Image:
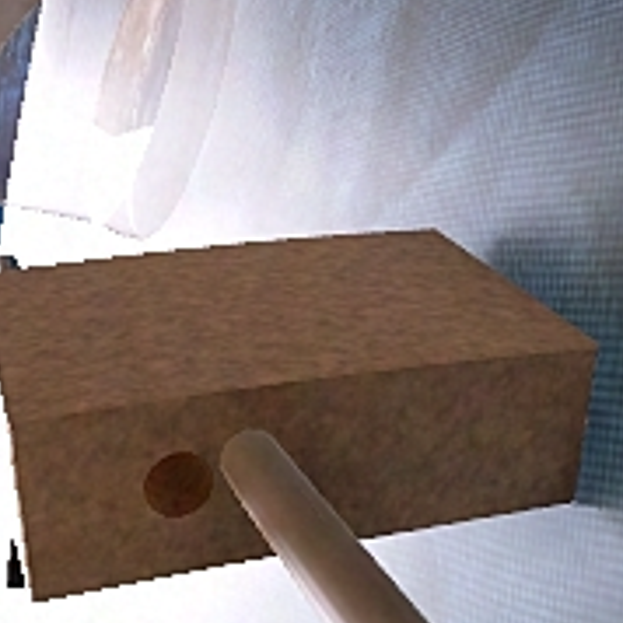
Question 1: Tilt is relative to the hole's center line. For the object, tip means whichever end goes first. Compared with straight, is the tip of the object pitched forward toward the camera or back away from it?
The tip is pitched forward toward the camera.

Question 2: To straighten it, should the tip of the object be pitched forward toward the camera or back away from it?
The tip should be pitched back away from the camera.

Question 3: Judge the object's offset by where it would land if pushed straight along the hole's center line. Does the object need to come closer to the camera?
No.

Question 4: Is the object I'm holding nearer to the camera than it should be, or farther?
It's nearer than it should be.

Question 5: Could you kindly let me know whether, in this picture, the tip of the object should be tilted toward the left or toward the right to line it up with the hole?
The tip should be tilted toward the right.

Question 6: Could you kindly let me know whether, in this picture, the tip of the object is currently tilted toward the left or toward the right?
The tip is tilted toward the left.

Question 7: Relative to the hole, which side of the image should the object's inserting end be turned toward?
Right

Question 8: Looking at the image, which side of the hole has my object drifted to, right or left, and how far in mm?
Right, 6 mm

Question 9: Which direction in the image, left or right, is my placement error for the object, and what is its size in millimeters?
Right, 6 mm

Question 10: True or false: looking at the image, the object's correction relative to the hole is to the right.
False
